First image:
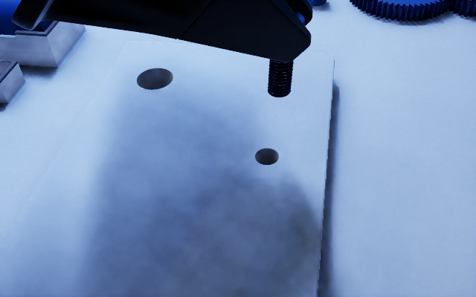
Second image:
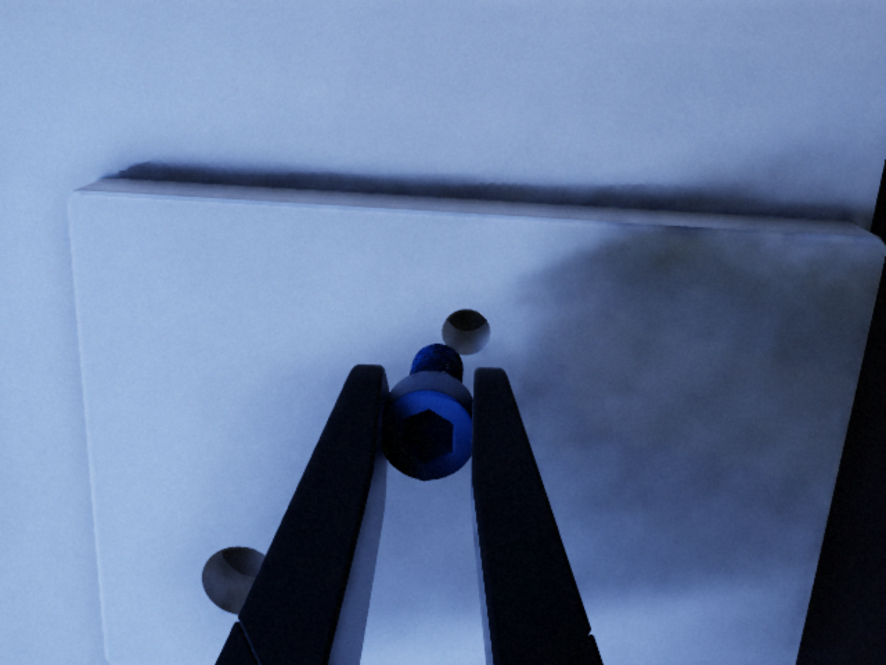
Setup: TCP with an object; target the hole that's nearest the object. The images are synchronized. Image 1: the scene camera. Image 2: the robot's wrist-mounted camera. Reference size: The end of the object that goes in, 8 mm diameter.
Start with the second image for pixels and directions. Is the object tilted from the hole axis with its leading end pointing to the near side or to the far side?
far side
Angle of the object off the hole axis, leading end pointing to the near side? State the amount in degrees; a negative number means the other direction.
-3
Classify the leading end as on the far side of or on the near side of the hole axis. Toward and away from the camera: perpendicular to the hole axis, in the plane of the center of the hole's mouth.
near side
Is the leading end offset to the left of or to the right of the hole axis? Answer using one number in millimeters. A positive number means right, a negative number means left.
-4.5
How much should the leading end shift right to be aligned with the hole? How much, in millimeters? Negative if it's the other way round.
4.5
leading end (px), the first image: (279, 91)
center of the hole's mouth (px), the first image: (267, 156)
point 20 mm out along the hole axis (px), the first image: (267, 116)
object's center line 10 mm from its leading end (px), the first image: (281, 67)
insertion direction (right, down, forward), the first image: [0.04, 0.72, 0.69]
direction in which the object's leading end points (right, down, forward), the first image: [-0.01, 0.72, 0.69]
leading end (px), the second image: (437, 367)
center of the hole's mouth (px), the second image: (466, 332)
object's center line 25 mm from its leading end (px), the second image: (428, 426)
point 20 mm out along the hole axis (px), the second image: (465, 370)
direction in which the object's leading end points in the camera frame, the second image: [0.04, -0.28, 0.96]
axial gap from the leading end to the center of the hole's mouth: 28.3 mm
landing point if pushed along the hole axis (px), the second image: (443, 312)
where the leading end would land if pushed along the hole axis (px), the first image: (277, 149)
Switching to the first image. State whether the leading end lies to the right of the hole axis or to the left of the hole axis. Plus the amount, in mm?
right, 4.1 mm
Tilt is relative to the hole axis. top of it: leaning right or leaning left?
right
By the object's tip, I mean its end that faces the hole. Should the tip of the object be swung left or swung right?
It should be swung right.
